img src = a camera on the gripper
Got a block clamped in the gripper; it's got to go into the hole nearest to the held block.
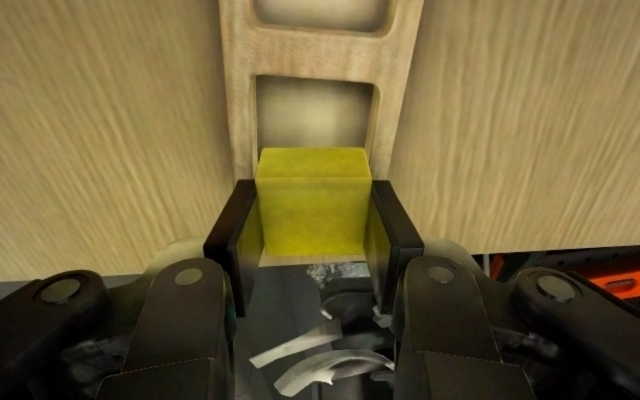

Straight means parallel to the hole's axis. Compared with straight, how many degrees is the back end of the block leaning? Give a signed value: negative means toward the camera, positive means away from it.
+6°

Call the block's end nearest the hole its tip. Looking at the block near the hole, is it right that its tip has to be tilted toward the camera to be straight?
No

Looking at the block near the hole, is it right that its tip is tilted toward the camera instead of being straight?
Yes

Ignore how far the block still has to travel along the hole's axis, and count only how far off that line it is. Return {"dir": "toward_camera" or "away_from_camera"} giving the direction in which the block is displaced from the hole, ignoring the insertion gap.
{"dir": "away_from_camera"}

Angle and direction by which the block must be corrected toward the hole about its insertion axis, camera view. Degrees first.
4° clockwise

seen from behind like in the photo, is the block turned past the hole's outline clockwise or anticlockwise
anticlockwise

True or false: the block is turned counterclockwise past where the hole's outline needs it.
True
